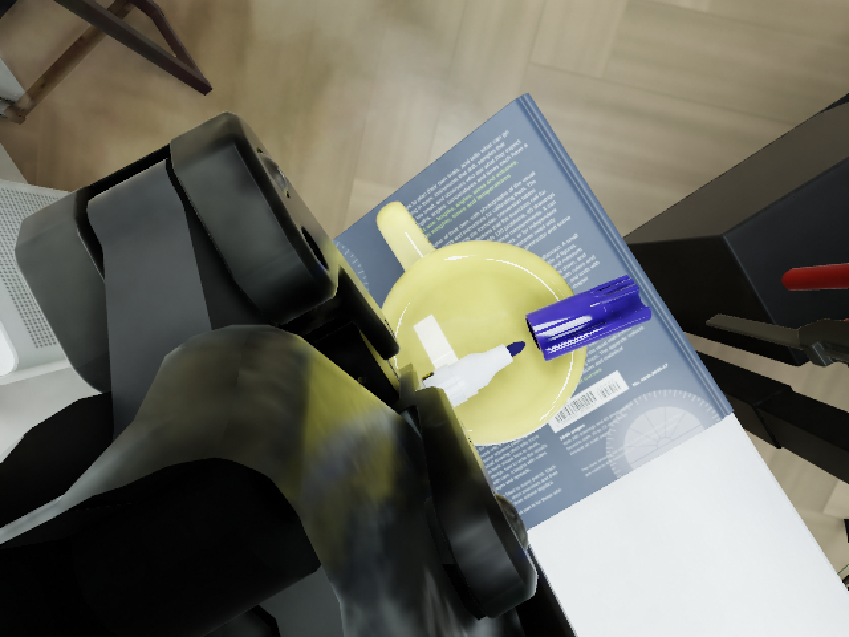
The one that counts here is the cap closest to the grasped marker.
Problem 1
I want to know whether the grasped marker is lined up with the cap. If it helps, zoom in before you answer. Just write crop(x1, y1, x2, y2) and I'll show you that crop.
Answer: crop(450, 280, 590, 420)
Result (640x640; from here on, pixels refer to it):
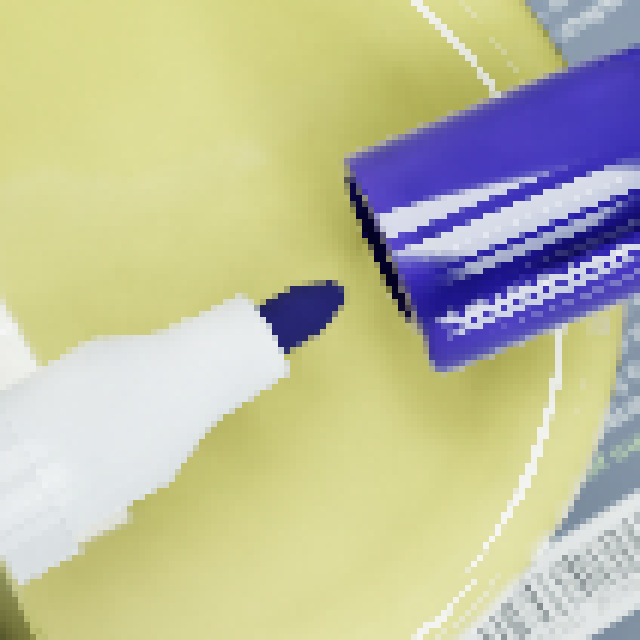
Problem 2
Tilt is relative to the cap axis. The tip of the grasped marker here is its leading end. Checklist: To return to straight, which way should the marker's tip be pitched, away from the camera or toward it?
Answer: The tip should be pitched 9° toward the camera.
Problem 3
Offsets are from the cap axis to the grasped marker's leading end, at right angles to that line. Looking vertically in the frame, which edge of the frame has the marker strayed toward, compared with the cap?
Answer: The bottom edge
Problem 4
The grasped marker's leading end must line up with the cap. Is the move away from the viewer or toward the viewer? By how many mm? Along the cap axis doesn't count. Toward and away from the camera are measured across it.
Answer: Can't tell exactly from this view: somewhere between 8.0 mm toward and 14.0 mm away. I'd look again from closer, or from another side.
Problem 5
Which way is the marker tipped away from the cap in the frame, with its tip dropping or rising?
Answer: rising
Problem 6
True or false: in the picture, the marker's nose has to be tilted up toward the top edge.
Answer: False
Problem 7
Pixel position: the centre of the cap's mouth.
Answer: (377, 247)
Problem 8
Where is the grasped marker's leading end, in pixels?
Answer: (344, 288)
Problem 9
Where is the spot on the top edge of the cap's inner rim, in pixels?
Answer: (345, 172)
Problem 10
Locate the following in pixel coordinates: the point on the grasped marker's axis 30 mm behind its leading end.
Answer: (15, 474)
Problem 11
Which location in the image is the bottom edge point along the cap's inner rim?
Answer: (411, 323)
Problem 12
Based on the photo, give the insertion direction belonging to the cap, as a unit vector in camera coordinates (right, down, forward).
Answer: [0.91, -0.39, -0.16]
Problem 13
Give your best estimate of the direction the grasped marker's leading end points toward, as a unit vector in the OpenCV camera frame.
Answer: [0.87, -0.49, 0.02]
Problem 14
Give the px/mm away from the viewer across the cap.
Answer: 1.1
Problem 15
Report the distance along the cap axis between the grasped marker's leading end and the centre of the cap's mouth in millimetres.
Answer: 4.0 mm
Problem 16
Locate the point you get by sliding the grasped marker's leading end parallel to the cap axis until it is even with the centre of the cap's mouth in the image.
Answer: (393, 268)
